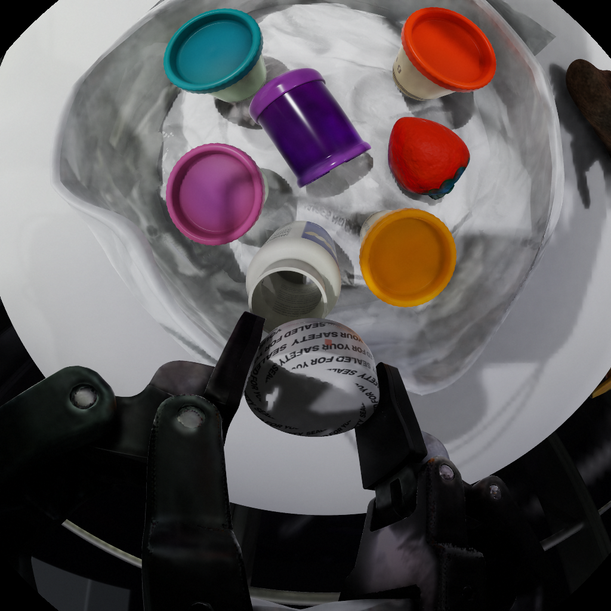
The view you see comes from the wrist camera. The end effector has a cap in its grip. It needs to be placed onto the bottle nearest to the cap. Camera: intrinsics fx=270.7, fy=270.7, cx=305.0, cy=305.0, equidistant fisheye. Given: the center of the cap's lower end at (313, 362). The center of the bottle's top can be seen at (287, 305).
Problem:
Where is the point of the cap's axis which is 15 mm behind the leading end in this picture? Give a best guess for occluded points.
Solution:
(311, 397)
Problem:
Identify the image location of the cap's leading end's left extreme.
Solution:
(258, 354)
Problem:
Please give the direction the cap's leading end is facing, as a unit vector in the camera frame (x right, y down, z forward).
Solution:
[0.06, -0.52, 0.85]
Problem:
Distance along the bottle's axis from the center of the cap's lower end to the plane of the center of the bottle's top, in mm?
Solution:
26.4 mm
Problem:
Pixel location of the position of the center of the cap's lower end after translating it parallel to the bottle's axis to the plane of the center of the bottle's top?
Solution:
(315, 323)
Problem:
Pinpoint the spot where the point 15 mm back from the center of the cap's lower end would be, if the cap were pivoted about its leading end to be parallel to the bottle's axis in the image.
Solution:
(312, 394)
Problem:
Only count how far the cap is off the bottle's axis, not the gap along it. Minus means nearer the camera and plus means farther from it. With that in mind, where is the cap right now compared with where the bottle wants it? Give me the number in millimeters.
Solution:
+6.2 mm
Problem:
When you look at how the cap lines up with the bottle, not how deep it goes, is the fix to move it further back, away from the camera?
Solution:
No
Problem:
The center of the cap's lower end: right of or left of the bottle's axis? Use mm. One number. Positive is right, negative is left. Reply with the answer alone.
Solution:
12.5
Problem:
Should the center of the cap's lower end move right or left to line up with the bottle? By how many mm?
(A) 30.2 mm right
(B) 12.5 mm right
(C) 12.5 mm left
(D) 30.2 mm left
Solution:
C
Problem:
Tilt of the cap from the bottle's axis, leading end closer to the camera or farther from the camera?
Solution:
Closer
